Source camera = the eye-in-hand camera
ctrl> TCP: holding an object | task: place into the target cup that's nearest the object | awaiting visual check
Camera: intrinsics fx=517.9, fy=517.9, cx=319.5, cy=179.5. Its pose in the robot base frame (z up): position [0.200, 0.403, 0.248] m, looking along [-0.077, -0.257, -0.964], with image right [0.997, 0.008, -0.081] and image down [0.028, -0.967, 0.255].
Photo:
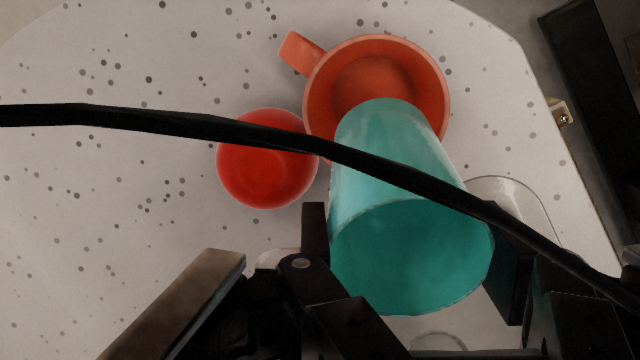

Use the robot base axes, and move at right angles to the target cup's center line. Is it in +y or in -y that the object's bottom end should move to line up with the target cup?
+y
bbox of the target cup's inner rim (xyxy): [307, 38, 445, 176]
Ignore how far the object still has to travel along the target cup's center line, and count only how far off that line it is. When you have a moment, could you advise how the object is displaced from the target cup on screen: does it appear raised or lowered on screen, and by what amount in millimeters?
Lowered, 10.2 mm
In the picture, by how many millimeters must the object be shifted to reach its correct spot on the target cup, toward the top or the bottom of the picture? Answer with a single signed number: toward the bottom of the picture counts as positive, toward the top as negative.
-10.2 mm
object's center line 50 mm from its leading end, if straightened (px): (387, 169)
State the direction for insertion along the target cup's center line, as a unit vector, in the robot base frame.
[0.00, 0.00, -1.00]
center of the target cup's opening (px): (375, 110)
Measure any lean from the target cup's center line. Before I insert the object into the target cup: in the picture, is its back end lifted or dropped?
Dropped
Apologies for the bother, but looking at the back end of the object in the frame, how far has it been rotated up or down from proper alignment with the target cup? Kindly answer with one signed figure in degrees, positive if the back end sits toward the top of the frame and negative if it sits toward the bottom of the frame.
-22°
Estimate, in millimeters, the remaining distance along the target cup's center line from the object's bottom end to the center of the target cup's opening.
Hard to tell from nearly end-on: probably 0 to 11 mm. A side view would help.
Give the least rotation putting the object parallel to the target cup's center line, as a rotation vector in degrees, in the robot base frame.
[-22, -6, 0]
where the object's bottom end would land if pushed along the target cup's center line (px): (381, 135)
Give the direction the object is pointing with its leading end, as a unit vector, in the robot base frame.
[-0.09, 0.38, -0.92]
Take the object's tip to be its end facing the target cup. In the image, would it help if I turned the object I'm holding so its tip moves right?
Yes
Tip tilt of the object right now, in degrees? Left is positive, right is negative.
+5°
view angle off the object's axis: 34°
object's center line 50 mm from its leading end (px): (400, 226)
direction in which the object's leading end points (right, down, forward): [-0.02, -0.60, 0.80]
